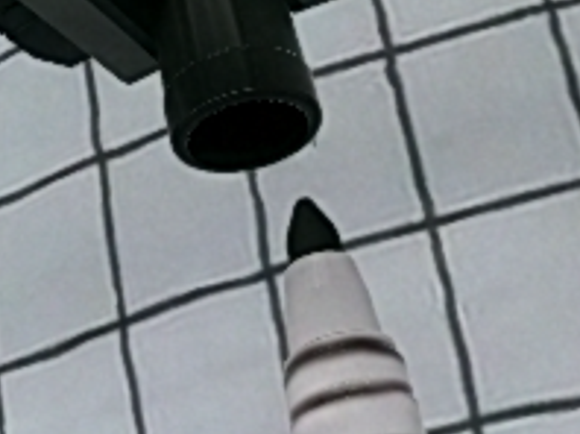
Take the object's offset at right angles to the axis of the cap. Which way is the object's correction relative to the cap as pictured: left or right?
Left
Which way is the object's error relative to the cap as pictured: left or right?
Right
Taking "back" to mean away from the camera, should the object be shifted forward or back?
back
